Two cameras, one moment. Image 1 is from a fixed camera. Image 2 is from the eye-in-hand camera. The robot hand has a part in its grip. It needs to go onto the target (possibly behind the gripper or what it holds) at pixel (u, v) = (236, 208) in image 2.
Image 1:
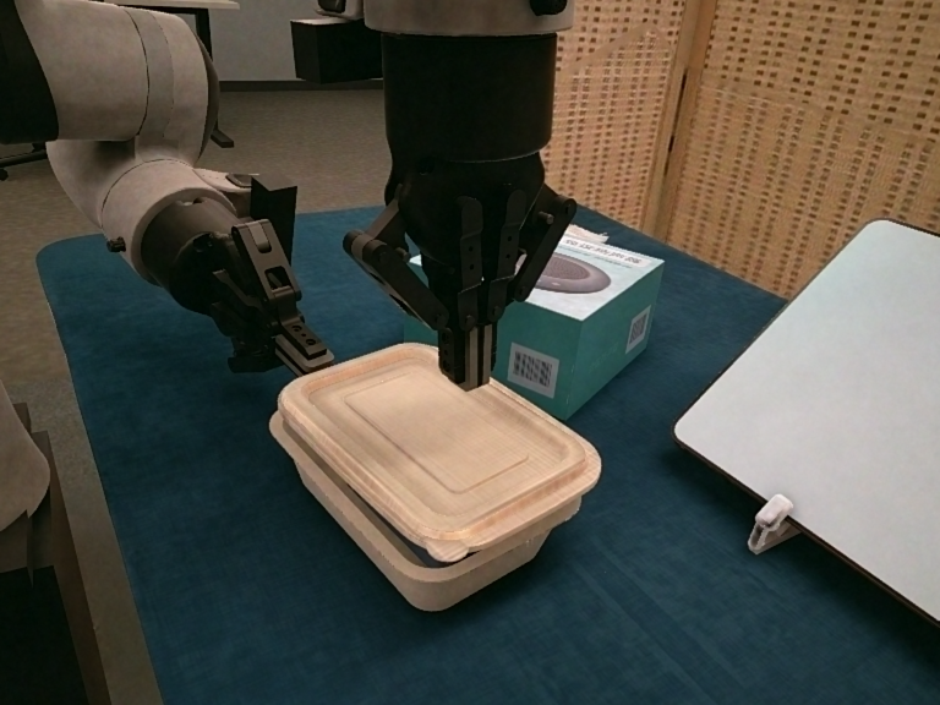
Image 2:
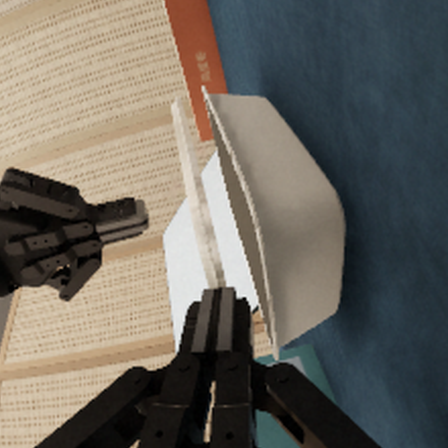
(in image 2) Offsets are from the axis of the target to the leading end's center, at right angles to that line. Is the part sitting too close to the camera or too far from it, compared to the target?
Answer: Too far
